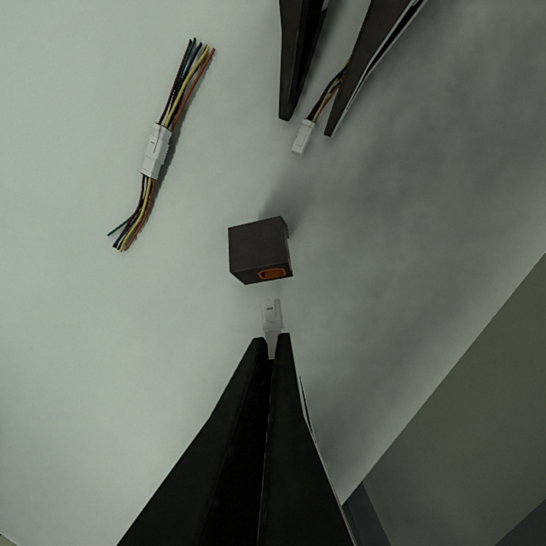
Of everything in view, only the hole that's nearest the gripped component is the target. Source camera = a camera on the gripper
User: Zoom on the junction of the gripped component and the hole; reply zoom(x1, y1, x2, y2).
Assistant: zoom(190, 260, 310, 380)
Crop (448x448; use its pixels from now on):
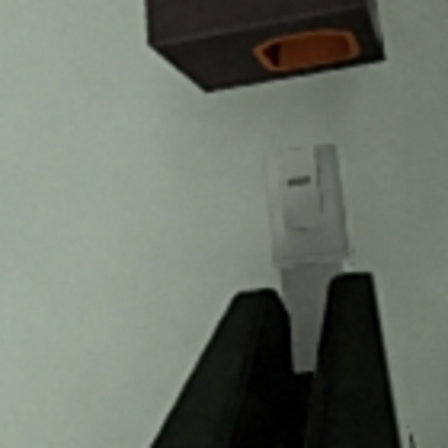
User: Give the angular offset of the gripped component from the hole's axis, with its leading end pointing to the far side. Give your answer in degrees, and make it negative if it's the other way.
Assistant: -1
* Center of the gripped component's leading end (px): [303, 153]
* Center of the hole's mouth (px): [308, 51]
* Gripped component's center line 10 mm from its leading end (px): [311, 231]
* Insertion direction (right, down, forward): [-0.11, -0.93, 0.36]
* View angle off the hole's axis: 69°
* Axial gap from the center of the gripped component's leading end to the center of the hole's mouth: 14.3 mm
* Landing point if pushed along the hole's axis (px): [292, 53]
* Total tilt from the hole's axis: 1°
